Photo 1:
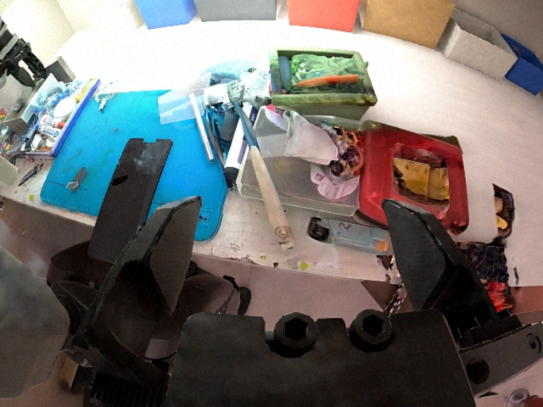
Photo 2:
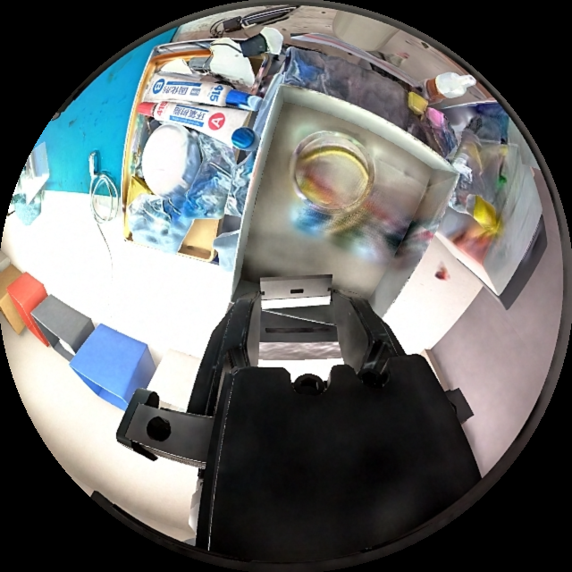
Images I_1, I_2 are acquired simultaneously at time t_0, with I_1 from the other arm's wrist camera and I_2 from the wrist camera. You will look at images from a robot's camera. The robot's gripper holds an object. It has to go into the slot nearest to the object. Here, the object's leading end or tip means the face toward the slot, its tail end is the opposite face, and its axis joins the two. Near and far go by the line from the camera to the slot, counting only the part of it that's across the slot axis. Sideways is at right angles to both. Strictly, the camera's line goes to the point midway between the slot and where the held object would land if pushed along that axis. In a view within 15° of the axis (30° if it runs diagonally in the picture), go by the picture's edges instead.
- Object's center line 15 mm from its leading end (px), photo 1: (38, 84)
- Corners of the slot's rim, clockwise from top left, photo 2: (265, 327), (331, 327), (333, 331), (264, 332)
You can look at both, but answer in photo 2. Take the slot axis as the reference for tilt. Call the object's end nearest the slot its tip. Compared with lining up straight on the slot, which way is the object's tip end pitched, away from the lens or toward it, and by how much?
Toward the lens, 6°
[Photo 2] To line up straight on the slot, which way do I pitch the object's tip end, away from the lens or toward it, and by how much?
Away from the lens, 6°
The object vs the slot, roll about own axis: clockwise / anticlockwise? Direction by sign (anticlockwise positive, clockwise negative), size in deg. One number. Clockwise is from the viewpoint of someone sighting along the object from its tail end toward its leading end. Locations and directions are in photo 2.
7
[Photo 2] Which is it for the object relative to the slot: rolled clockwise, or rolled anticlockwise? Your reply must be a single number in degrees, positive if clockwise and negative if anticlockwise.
-7
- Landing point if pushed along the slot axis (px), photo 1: (44, 73)
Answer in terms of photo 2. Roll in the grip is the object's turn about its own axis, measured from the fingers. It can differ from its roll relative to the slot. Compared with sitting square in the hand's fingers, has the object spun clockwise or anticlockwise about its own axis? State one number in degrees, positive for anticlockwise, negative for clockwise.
6
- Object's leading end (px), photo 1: (41, 79)
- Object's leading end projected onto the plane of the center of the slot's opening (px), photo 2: (295, 328)
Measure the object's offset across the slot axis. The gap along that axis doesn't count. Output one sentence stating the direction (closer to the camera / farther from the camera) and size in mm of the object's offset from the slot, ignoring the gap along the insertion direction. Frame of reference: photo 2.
The object is 1.8 mm farther from the camera.
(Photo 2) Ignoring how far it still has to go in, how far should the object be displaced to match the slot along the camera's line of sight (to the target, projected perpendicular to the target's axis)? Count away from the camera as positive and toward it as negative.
-1.8 mm
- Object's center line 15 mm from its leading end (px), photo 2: (297, 283)
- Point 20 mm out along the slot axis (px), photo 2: (300, 305)
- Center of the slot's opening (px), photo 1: (43, 73)
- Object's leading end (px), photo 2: (296, 306)
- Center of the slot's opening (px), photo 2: (299, 330)
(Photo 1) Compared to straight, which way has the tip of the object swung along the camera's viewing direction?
Toward the camera
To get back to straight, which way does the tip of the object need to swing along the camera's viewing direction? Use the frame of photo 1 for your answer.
Away from the camera
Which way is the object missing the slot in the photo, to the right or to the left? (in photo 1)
It's missing it to the right.
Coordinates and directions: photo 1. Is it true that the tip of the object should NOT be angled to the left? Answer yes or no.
yes
